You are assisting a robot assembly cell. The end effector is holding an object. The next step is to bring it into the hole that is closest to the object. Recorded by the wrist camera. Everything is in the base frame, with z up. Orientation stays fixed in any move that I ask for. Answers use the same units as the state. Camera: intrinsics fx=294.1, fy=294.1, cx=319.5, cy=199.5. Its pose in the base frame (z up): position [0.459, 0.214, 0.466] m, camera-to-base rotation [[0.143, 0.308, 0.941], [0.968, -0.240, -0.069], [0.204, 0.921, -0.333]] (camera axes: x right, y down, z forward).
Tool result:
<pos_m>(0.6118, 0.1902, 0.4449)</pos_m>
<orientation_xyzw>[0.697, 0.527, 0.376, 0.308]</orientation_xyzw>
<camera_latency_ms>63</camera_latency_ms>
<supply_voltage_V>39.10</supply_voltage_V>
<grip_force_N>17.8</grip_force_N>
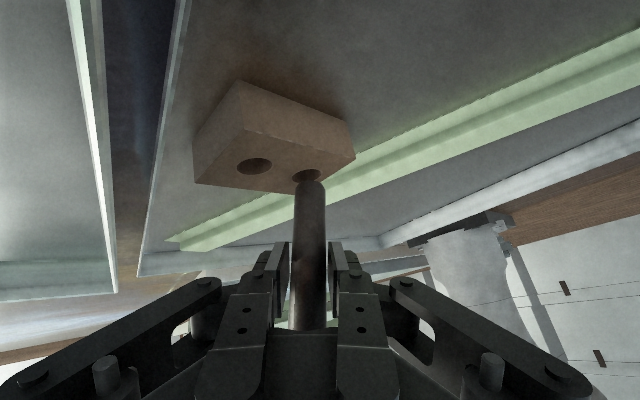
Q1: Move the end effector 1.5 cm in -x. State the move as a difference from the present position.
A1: (-0.0150, 0.0000, 0.0000)
